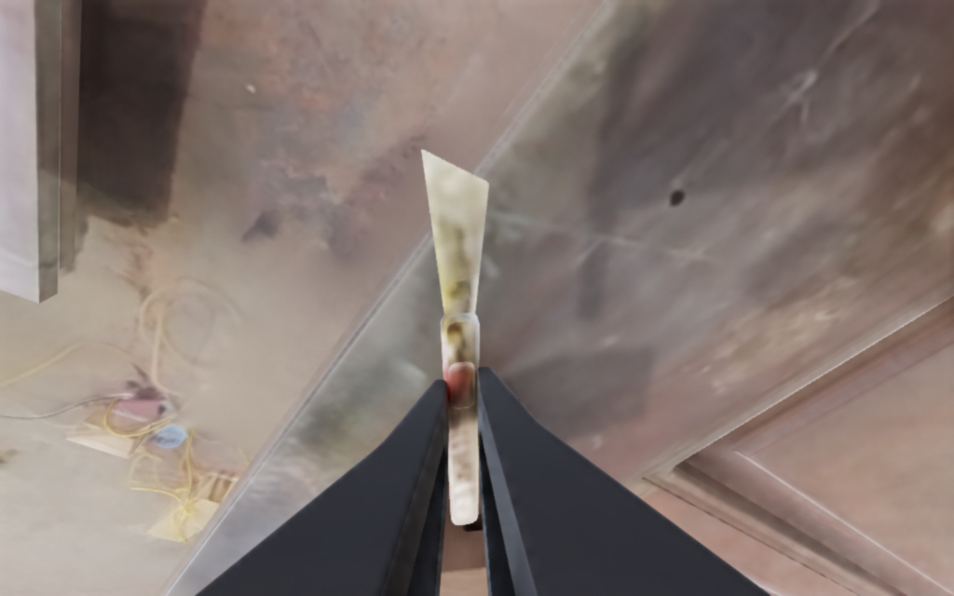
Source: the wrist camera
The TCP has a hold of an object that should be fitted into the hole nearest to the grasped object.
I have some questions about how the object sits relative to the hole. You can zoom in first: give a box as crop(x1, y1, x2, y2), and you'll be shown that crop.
crop(370, 386, 580, 596)
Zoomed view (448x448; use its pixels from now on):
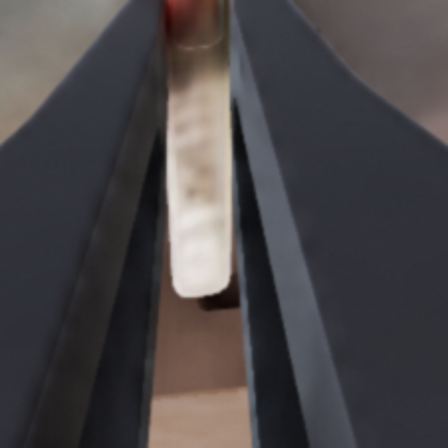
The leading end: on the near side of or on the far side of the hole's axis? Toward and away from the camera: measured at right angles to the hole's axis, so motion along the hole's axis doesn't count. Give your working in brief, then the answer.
Leading end at (201, 285), hole at (226, 291)
Gap along the axis ≈ 19.3 mm
Pushed straight in, it lands at (219, 350)
Its miss has a component of 53.1 px to the near side
Scale that way ≈ 6.37 px/mm
Offset = 53.1 / 6.37 = 8.3 mm
=> Near side
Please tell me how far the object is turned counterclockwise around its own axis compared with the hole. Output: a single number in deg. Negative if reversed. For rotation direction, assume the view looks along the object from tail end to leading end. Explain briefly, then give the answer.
Across its leading end, its midline runs from (176, 289) to (226, 281)
Matched to the hole, that would run from (176, 286) to (226, 285)
So it's rolled about 7° counterclockwise
=> 7
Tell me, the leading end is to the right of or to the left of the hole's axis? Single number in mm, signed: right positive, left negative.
-3.6
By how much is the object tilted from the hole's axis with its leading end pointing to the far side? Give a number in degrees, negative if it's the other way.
-1
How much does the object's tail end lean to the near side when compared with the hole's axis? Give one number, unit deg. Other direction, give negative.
-1
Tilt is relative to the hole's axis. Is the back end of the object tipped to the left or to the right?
right
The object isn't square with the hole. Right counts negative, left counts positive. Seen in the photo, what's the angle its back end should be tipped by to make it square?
8°
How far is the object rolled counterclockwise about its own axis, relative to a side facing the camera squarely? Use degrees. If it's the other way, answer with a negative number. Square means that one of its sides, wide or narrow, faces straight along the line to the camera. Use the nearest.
6
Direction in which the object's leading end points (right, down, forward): [0.00, 0.88, 0.48]
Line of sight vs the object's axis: 30°
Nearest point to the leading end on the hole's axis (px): (210, 225)
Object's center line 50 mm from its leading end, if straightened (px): (135, 51)
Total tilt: 8°
